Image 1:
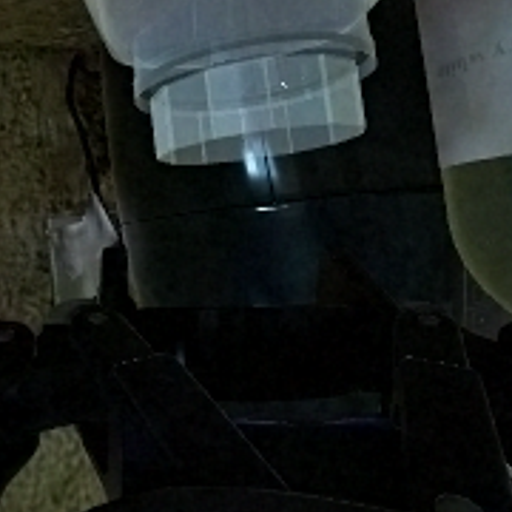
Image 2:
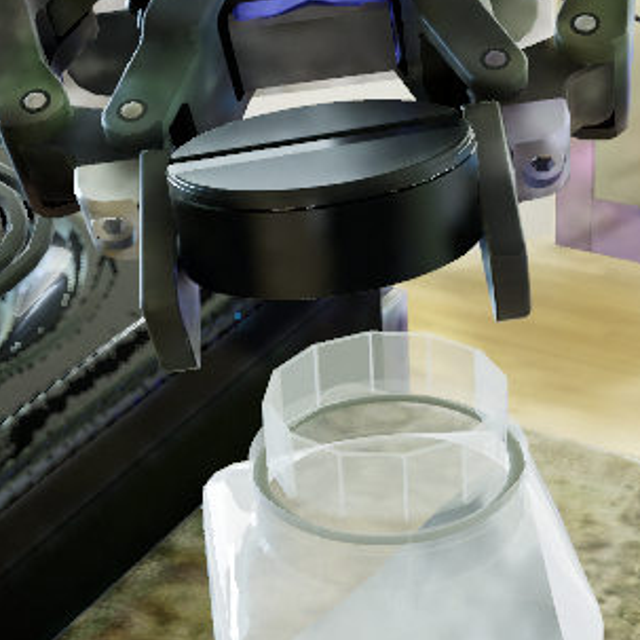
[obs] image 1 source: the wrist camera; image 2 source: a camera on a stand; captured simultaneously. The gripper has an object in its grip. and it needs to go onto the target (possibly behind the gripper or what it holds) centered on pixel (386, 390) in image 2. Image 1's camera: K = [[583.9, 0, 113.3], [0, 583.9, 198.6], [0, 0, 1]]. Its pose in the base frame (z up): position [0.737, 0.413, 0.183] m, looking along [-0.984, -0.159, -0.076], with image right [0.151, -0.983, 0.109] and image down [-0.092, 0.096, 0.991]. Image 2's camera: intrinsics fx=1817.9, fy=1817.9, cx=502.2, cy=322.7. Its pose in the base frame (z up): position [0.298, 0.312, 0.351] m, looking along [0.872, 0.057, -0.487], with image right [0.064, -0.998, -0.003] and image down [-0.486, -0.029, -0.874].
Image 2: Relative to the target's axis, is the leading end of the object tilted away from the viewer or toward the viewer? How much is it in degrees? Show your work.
Leading end at [335, 243]
10 mm back along its center line: [327, 191]
If it were straight, that would be at [332, 193]
The difference has a component of 3.0 px away from the viewer
At about 2.35 px/mm, that's 3.0 / 2.35 = 1.3 mm
Its tail end leans asin(1.3 / 10) = 7° that way, so its leading end points toward the viewer
=> 7° toward
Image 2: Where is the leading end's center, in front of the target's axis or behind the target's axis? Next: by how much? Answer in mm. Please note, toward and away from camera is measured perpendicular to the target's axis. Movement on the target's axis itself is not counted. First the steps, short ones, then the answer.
Image 2: leading end at [335, 243], target at [386, 390]
Image 1: leading end at [233, 307], target at [258, 146]
Let g be the gap along the axis, d the offset away from image 2's camera, and s the offset to the right in image 2
s ≈ -8.4 mm
In image 2 it looks 27.1 mm out along the axis: 0.86 g + 0.52 d + 0.01 s = 27.1
In image 1 it looks 40.0 mm out along the axis: 0.99 g - 0.13 d + 0.03 s = 40.0
Solving: g = 39.0 mm, d = -12.3 mm
=> 12.3 mm in front
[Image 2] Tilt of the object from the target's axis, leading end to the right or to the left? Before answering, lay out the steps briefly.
Leading end at [335, 243]
10 mm back along its center line: [327, 191]
If it were straight, that would be at [332, 193]
The difference has a component of 5.2 px to the left
At about 5.59 px/mm, that's 5.2 / 5.59 = 0.9 mm
Its tail end leans asin(0.9 / 10) = 5° that way, so its leading end points to the right
=> right
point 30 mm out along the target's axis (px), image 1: [274, 271]
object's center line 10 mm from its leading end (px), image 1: [236, 348]
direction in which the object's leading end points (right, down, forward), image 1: [-0.01, -0.98, 0.20]
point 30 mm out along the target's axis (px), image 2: [381, 256]
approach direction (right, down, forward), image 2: [0.00, 0.87, 0.49]
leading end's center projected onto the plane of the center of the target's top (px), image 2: [344, 425]
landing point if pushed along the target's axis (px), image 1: [215, 157]
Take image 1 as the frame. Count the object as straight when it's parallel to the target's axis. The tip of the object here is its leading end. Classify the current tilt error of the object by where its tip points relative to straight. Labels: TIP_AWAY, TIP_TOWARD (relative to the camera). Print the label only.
TIP_AWAY
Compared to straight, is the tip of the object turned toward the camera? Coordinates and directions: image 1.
No
